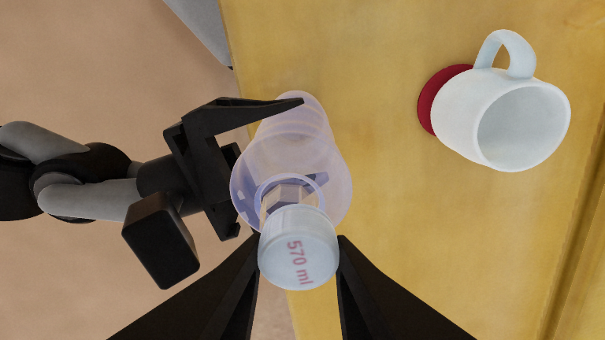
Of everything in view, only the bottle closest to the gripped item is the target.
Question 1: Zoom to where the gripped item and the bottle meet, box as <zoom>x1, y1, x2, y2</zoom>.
<zoom>240, 170, 360, 290</zoom>
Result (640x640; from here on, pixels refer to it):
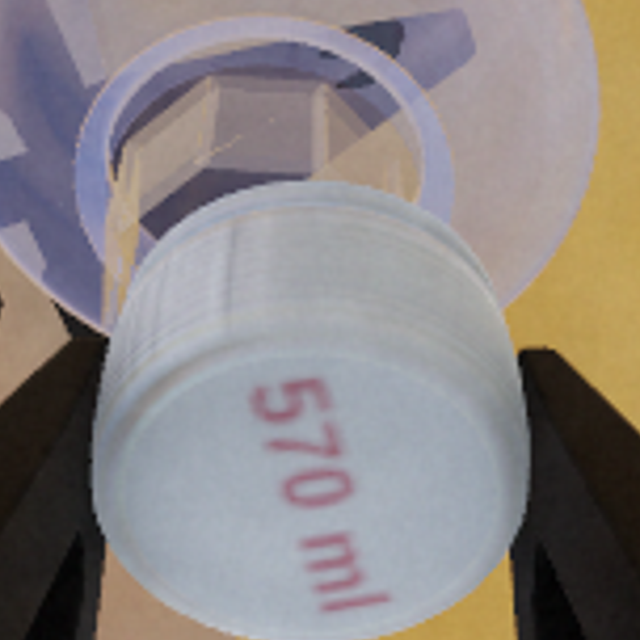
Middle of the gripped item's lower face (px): (311, 335)
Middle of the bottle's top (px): (253, 288)
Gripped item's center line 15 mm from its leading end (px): (310, 465)
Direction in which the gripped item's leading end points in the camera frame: [-0.01, -0.45, 0.90]
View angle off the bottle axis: 34°
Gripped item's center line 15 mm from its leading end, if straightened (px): (309, 455)
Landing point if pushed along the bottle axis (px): (312, 309)

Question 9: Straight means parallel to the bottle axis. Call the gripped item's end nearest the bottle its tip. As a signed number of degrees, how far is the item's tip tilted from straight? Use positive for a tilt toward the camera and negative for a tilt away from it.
+4°

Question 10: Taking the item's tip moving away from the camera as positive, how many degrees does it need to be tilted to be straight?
4°

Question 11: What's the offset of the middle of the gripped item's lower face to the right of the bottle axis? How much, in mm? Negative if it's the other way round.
5.1

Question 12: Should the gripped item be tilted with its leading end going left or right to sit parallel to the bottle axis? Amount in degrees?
0°

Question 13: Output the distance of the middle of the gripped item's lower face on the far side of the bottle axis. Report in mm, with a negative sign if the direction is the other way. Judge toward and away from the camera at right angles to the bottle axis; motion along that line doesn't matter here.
1.9

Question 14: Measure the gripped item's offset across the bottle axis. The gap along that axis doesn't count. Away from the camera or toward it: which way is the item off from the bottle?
away
